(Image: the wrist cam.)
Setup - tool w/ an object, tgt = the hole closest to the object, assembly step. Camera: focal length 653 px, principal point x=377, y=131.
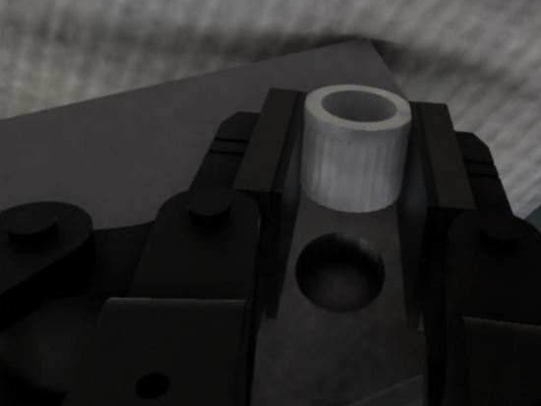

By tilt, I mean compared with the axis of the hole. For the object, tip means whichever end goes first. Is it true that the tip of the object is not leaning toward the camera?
No
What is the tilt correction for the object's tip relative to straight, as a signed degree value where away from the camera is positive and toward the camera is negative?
+22.1°
